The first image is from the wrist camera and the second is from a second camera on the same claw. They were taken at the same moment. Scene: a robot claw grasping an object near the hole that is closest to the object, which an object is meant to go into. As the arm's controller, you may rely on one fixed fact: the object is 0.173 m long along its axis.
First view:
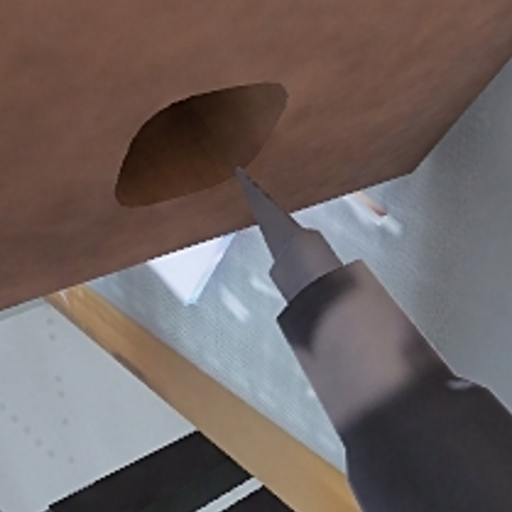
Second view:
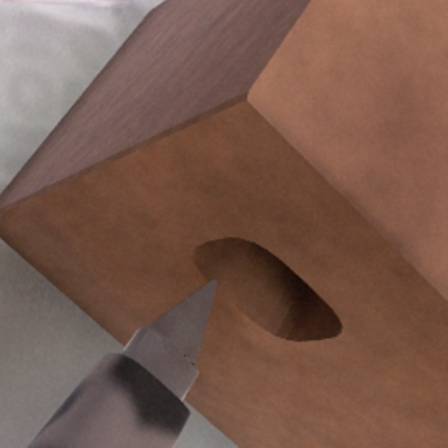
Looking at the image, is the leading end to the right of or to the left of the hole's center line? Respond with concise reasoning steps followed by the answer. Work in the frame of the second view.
Leading end at x=215, y=280, hole at x=264, y=291
Gap along the axis ≈ 1.1 mm
Pushed straight in, it lands at x=219, y=273
Its miss has a component of 48.1 px left
Scale that way ≈ 8.09 px/mm
Offset = 48.1 / 8.09 = 5.9 mm
So: left
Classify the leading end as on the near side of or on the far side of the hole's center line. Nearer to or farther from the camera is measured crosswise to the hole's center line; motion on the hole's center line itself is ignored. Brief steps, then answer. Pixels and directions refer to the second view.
The second view: leading end at x=215, y=280, hole at x=264, y=291
The first view: leading end at x=236, y=168, hole at x=202, y=147
Let g be the gap along the axis, d the offset away from the second view's camera, and s the offset to the right in the second view
s ≈ -5.9 mm
In the second view it looks 2.0 mm out along the axis: 0.9 g + 0.43 d + 0.01 s = 2.0
In the first view it looks 1.7 mm across the axis (right is positive): 0.99 d + 0.13 s = 1.7
Solving: g = 1.1 mm, d = 2.5 mm
So: far side
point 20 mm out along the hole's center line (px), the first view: x=311, y=312
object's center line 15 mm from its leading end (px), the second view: x=150, y=378
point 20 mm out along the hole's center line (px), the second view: x=183, y=430
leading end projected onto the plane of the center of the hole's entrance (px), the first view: x=231, y=160
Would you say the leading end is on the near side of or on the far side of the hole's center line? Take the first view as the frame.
far side
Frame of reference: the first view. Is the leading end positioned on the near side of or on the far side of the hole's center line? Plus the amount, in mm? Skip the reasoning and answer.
far side, 6.2 mm
